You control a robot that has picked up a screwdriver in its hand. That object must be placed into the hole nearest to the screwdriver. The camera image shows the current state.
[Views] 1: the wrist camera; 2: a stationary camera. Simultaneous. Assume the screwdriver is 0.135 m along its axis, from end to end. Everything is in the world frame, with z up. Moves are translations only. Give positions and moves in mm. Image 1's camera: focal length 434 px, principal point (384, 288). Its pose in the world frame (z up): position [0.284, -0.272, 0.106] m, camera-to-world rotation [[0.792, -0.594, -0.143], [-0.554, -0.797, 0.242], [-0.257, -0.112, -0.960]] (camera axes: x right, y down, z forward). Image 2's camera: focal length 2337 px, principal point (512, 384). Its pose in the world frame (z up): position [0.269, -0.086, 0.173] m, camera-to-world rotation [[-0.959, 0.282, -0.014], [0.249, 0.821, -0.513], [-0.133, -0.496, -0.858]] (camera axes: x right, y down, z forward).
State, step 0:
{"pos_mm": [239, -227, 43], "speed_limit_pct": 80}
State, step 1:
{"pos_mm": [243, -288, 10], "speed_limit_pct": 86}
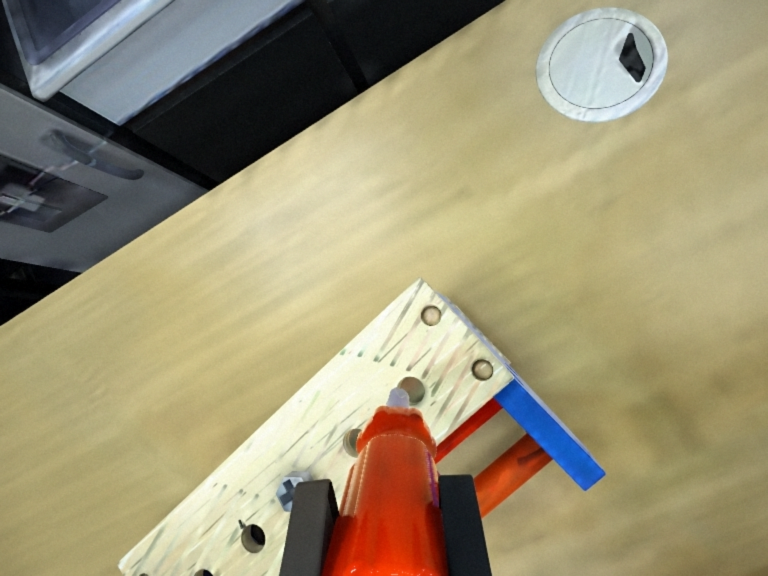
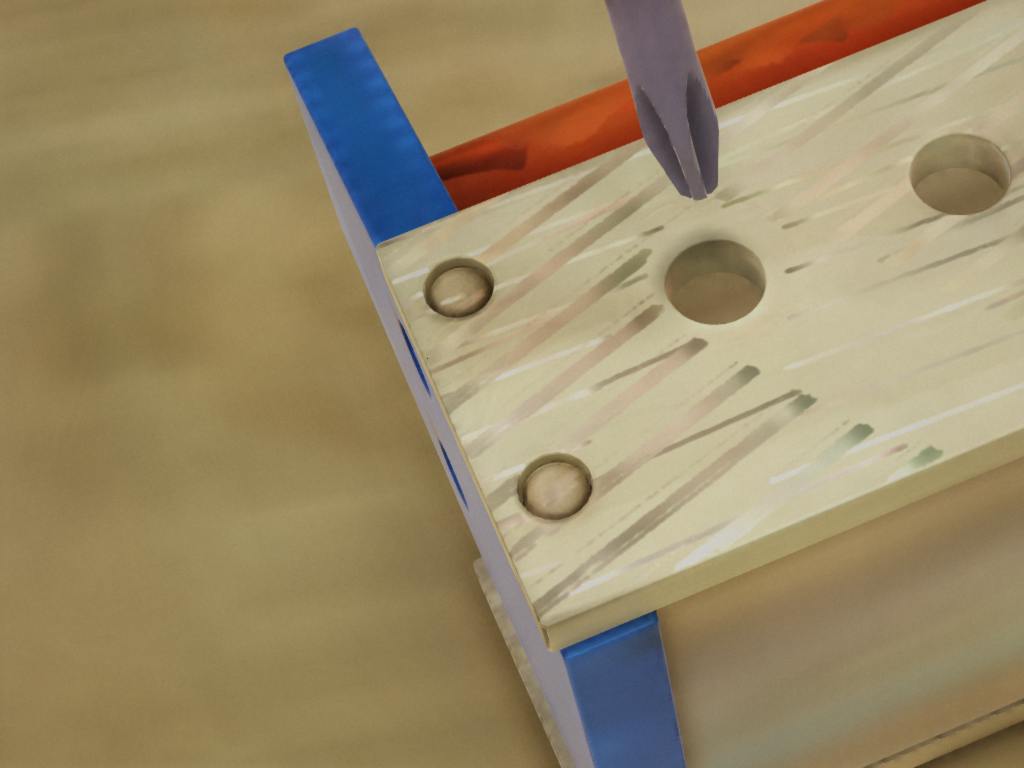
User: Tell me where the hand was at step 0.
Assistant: [239, -227, 43]
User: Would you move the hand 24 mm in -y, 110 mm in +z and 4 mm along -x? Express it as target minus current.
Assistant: [-4, -24, 110]
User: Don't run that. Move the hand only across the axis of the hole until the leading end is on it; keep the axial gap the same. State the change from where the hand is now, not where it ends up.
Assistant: [-1, -2, 0]
